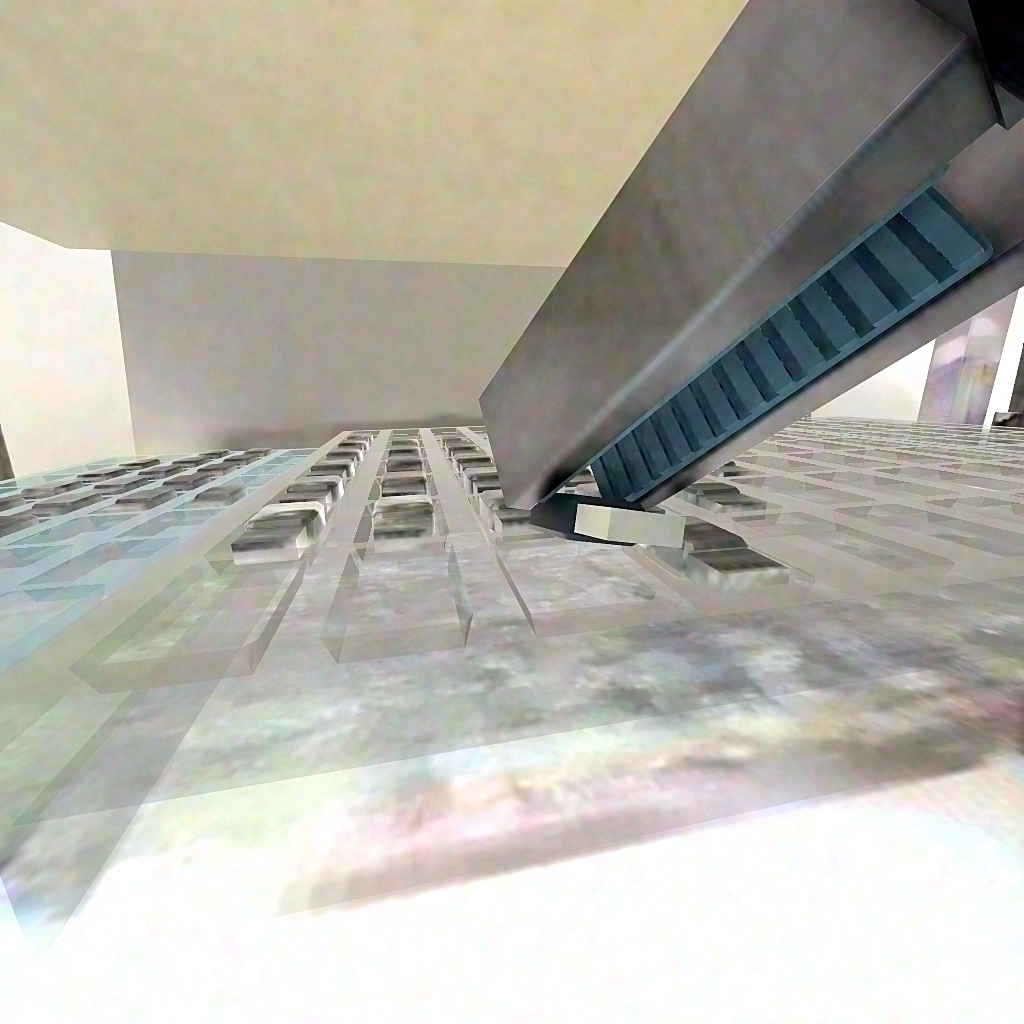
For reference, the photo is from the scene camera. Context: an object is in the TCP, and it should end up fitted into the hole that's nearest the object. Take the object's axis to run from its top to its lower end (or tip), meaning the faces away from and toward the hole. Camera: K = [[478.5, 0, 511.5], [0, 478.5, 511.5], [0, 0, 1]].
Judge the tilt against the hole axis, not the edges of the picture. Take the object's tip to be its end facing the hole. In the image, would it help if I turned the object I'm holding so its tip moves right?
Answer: Yes

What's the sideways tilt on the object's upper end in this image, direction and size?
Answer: Right, 7°

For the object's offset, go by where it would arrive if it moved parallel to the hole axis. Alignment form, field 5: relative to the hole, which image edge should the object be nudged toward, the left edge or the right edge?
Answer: Left edge

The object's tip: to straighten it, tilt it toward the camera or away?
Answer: Away, by 14°.

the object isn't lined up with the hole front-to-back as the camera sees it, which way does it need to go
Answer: back, away from the camera

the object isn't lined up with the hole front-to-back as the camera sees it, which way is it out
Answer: forward, toward the camera

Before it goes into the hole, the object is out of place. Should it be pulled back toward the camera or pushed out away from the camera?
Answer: Pushed out
